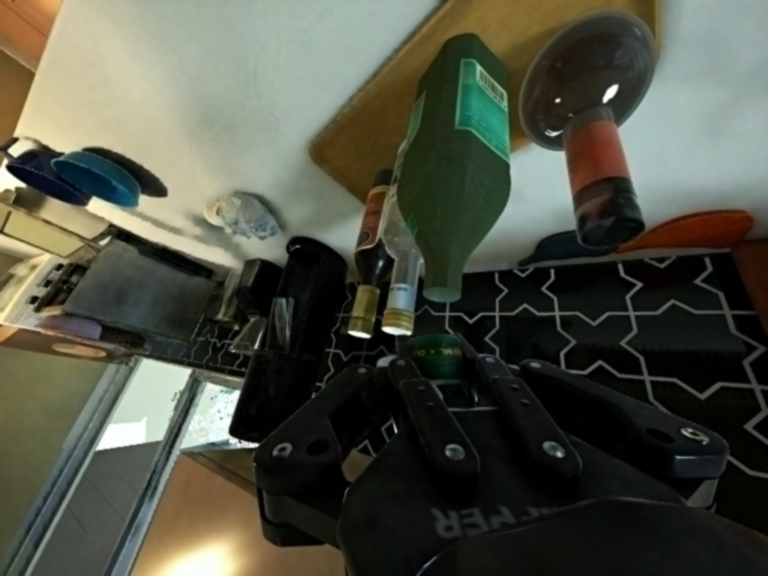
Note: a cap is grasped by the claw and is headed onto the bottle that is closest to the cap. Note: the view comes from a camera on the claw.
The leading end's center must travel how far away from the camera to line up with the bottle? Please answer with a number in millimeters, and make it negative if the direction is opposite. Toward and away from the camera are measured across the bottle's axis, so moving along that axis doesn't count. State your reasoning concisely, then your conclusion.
Leading end at (432, 340), bottle at (441, 295)
Gap along the axis ≈ 33.7 mm
Pushed straight on, it lands at (437, 289)
Its miss has a component of 5.7 px closer to the camera
Scale that way ≈ 0.61 px/mm
Offset = 5.7 / 0.61 = 9.3 mm
=> 9.3
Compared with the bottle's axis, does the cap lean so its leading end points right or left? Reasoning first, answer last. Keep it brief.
Leading end at (432, 340)
20 mm back along its center line: (436, 376)
If it were straight, that would be at (429, 376)
The difference has a component of 7.2 px right
At about 1.84 px/mm, that's 7.2 / 1.84 = 3.9 mm
Its rear end leans asin(3.9 / 20) = 11° that way, so its leading end points left
=> left
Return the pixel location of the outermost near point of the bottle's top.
(442, 287)
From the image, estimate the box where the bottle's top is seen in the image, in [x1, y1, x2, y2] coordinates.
[422, 287, 461, 302]
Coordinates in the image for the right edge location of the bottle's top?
(461, 297)
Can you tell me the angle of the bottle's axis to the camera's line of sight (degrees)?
67°
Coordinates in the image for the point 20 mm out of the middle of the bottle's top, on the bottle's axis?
(438, 323)
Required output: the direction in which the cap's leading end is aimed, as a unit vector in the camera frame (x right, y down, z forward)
[-0.02, -0.90, 0.43]
